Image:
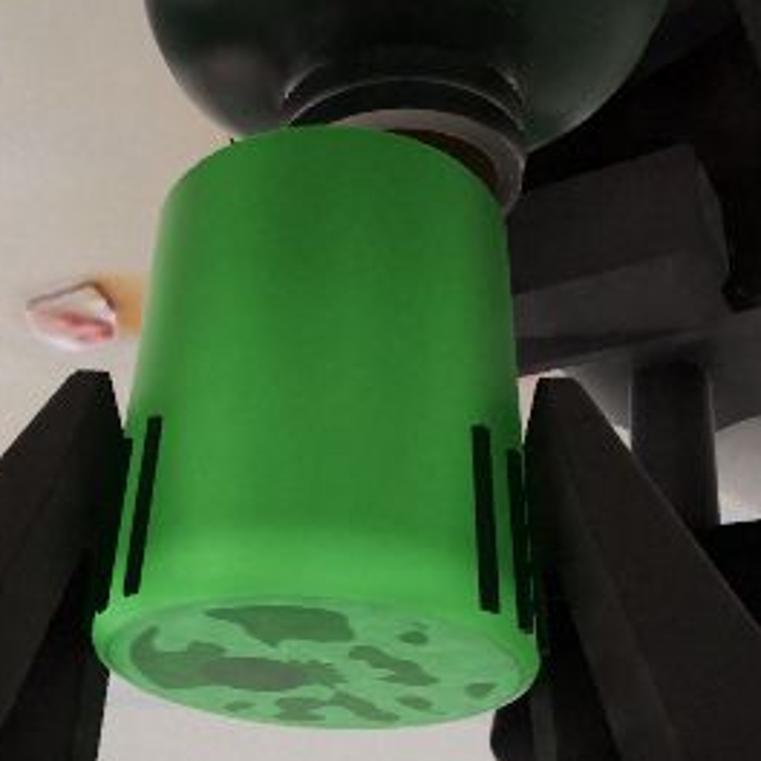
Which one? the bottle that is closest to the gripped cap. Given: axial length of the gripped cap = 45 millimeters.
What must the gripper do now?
Tilt the gripped cap's tail end 6.7 degrees away from the camera, pivoting on its leading end. Move the gripped cap 7.3 mm right and 2.7 mm towards the camera. Then guide it straight on.
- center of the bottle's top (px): (398, 194)
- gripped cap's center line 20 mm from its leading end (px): (321, 410)
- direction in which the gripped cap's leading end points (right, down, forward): [0.08, -0.82, 0.56]
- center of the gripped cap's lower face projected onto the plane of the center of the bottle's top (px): (329, 209)
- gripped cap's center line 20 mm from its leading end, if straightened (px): (322, 421)
